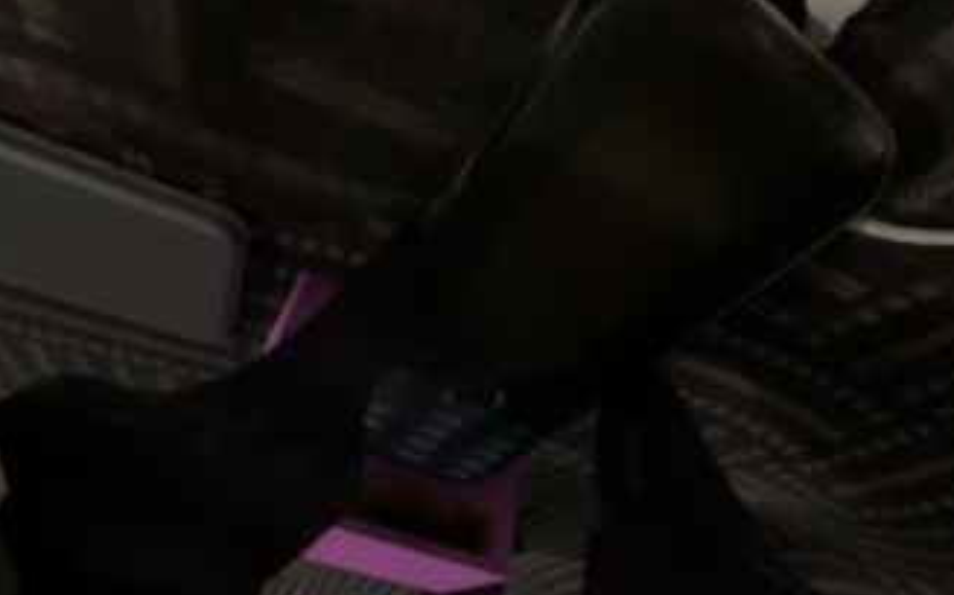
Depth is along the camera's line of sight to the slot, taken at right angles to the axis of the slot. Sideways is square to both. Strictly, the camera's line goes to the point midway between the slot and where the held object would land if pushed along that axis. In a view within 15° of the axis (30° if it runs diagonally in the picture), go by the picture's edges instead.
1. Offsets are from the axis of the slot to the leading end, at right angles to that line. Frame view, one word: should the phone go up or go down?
down
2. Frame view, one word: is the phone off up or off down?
up
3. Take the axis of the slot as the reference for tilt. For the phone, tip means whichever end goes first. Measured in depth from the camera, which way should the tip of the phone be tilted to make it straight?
Away from the camera
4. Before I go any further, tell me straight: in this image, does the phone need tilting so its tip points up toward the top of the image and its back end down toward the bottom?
Yes
